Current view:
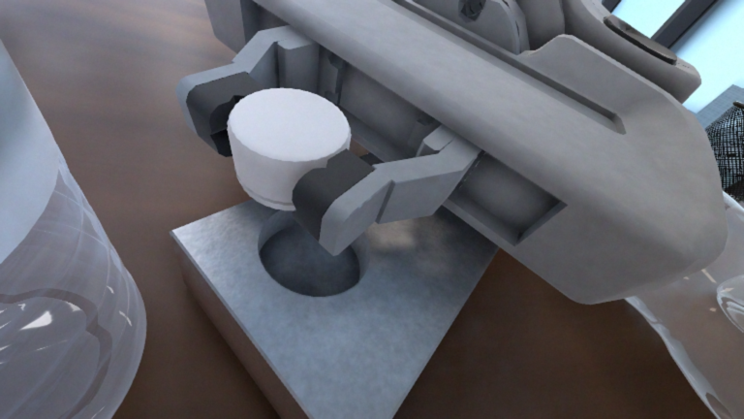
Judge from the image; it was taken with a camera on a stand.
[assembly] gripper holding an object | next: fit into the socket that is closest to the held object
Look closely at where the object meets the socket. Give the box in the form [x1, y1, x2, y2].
[200, 80, 460, 340]
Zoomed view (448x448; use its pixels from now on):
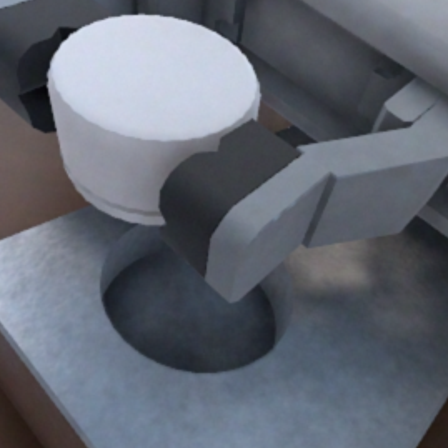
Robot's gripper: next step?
Swing the object's rear end 6° to the right and 8° away from the viewer, pivoting on its lower end. Shift the object 11.9 mm to the right and 18.6 mm toward the viewer. Then guide it straight in.
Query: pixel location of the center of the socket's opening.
(203, 282)
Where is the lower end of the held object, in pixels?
(160, 155)
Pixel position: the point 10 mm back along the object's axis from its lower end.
(160, 112)
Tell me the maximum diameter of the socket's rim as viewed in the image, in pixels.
196 px
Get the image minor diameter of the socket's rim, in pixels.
158 px
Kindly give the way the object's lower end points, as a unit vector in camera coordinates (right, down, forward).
[-0.22, 0.58, 0.78]
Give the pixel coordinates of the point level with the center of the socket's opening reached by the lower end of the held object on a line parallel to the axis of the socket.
(154, 192)
